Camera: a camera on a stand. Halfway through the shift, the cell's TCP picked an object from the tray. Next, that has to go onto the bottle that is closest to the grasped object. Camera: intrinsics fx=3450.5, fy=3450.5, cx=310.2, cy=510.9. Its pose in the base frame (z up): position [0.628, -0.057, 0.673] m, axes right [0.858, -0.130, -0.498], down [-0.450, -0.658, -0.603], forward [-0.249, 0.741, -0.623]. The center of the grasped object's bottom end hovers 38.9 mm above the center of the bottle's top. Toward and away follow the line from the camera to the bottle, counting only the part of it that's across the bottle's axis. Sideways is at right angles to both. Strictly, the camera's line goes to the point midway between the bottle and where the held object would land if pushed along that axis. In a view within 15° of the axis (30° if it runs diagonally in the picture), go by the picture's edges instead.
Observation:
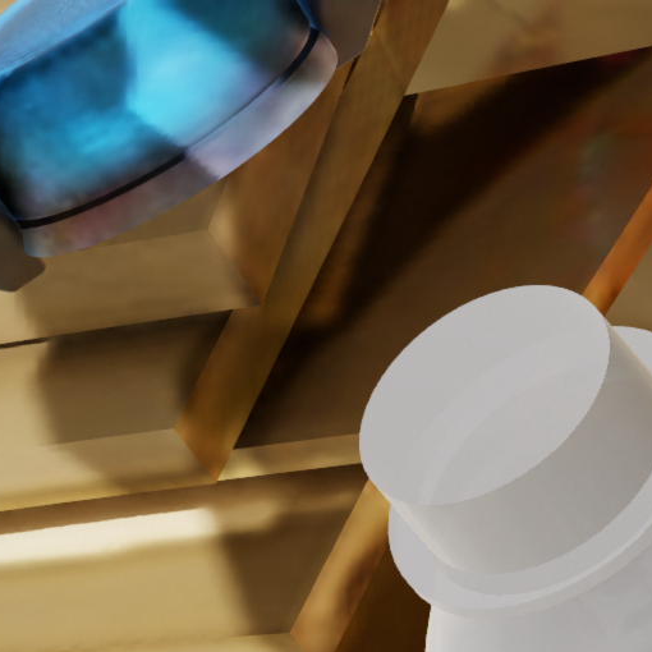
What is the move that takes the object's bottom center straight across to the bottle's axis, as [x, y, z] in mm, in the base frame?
[9.0, -1.2, 0.0]

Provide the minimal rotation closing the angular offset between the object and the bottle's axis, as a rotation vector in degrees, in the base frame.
[19, 0, 0]

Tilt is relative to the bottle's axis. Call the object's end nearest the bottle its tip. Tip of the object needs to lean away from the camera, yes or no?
Yes

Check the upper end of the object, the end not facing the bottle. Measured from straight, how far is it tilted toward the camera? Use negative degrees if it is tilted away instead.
-19°

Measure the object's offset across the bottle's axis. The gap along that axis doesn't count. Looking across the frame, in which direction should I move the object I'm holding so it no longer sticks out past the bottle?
To the right.

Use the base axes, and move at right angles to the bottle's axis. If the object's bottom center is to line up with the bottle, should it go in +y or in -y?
-y

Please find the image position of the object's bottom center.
(178, 150)

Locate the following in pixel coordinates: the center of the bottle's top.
(482, 392)

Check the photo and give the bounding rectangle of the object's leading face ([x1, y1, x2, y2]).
[22, 45, 337, 258]

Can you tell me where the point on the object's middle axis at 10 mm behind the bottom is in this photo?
(117, 53)

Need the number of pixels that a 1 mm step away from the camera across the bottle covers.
6.8

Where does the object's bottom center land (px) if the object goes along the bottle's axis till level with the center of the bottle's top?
(396, 428)

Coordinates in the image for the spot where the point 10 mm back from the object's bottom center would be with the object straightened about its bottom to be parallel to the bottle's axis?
(117, 71)
